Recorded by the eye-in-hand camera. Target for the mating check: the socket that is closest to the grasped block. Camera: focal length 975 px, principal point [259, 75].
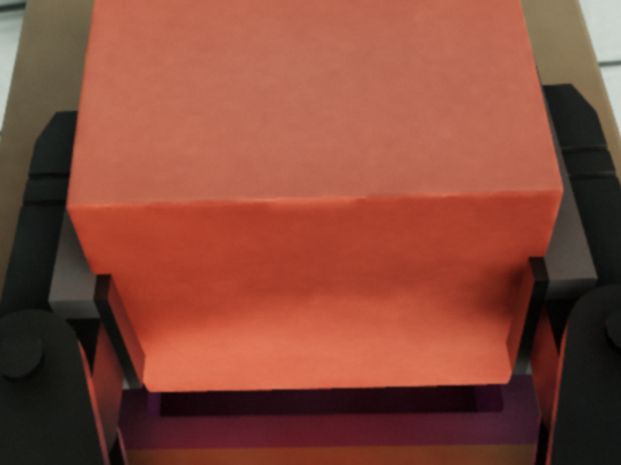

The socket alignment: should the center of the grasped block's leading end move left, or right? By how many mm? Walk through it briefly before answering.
Leading end at [319, 240], socket at [318, 262]
Gap along the axis ≈ 5.8 mm
Pushed straight in, it lands at [317, 259]
Its miss has a component of 0.8 px left
Scale that way ≈ 6.33 px/mm
Offset = 0.8 / 6.33 = 0.1 mm
=> Right, 0.1 mm
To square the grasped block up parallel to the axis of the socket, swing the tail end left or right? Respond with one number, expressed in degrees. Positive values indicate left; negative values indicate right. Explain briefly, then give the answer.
Leading end at [319, 240]
50 mm back along its center line: [302, 19]
If it were straight, that would be at [337, 18]
The difference has a component of 35.1 px left
At about 8.74 px/mm, that's 35.1 / 8.74 = 4.0 mm
Its tail end leans asin(4.0 / 50) = 5° that way, so its leading end points right
=> -5
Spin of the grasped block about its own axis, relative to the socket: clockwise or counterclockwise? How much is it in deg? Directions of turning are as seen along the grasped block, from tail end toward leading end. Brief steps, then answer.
Across its leading end, its midline runs from [157, 247] to [484, 233]
Matched to the socket, that would run from [157, 249] to [484, 231]
So it's rolled about 1° clockwise
=> Clockwise, 1 deg
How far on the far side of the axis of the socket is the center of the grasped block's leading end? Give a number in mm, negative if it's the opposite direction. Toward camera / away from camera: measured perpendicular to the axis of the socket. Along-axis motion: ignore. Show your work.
Leading end at [319, 240], socket at [318, 262]
Gap along the axis ≈ 5.8 mm
Pushed straight in, it lands at [317, 259]
Its miss has a component of 3.3 px away from the camera
Scale that way ≈ 5.6 px/mm
Offset = 3.3 / 5.6 = 0.6 mm
=> +0.6
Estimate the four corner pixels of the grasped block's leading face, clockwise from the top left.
[167, 125], [464, 110], [511, 385], [147, 398]
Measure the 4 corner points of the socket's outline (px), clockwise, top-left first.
[164, 140], [457, 136], [506, 412], [147, 416]
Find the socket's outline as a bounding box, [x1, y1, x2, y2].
[147, 136, 506, 416]
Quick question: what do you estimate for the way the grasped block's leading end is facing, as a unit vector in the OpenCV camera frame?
[0.09, 0.64, 0.77]
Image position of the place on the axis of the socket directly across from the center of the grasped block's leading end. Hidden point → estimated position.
[319, 243]
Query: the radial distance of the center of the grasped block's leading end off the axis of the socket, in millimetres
0.6 mm
